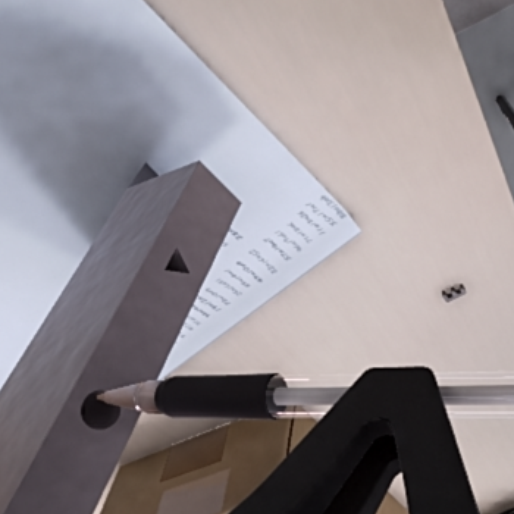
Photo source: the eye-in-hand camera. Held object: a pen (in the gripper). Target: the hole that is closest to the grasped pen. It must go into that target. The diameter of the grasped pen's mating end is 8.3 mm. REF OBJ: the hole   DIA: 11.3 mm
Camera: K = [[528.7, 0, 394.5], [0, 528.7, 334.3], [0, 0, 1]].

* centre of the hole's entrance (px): (101, 409)
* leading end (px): (98, 397)
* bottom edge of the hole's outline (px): (100, 430)
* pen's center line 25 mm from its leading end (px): (176, 397)
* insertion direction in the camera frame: [-0.85, 0.09, 0.52]
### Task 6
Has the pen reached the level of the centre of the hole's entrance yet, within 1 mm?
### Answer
no
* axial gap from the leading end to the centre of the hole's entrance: 10.9 mm
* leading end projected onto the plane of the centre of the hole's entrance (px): (75, 398)
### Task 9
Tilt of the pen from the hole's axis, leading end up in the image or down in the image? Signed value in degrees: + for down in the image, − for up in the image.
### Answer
-1
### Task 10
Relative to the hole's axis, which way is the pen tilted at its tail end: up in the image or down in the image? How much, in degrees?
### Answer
1 deg down
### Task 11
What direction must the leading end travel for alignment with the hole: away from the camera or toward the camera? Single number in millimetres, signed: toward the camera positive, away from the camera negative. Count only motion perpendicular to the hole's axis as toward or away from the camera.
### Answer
-7.1
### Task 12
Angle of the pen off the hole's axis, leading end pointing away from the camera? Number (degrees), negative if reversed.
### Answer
-14
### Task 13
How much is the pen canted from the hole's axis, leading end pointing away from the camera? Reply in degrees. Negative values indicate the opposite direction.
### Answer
-14
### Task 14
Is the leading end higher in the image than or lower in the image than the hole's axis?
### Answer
higher
